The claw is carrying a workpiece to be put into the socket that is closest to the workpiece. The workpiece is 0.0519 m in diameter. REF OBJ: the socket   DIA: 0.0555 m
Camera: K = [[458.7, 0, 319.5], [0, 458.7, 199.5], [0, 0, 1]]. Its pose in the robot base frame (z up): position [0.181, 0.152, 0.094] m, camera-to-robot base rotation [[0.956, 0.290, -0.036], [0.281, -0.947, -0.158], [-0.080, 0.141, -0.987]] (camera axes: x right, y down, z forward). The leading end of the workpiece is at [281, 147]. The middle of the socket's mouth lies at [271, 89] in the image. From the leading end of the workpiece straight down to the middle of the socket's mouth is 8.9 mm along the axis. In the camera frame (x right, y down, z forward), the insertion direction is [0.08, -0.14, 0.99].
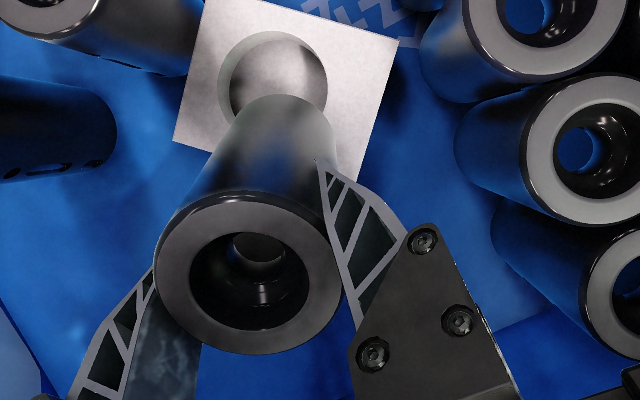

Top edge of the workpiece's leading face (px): [279, 93]
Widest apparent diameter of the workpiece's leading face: 108 px
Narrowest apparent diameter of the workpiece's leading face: 101 px
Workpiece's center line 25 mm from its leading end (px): [277, 165]
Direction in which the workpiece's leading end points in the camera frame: [0.00, -0.43, 0.90]
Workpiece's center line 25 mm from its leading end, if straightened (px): [272, 148]
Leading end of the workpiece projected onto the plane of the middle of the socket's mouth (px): [284, 146]
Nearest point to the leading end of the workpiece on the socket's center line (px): [268, 87]
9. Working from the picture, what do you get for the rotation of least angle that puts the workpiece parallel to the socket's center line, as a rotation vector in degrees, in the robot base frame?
[-15, -9, 0]
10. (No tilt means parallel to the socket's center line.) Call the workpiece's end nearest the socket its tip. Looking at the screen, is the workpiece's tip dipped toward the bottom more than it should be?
No
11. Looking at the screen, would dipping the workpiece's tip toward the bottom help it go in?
Yes
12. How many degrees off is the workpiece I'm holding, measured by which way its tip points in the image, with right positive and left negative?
-4°
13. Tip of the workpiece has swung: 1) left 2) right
1
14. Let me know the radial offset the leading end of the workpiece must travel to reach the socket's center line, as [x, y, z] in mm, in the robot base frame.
[-13.8, 25.4, 0.0]
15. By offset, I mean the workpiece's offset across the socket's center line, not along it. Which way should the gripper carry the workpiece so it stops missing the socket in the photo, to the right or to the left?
It should carry it to the left.
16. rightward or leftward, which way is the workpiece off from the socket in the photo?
rightward
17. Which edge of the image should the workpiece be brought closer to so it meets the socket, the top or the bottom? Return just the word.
top
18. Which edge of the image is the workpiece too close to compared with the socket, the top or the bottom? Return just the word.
bottom
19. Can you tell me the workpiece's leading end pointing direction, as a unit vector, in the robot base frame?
[-0.16, 0.26, -0.95]
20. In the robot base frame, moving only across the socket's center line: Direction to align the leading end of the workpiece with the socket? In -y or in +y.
+y
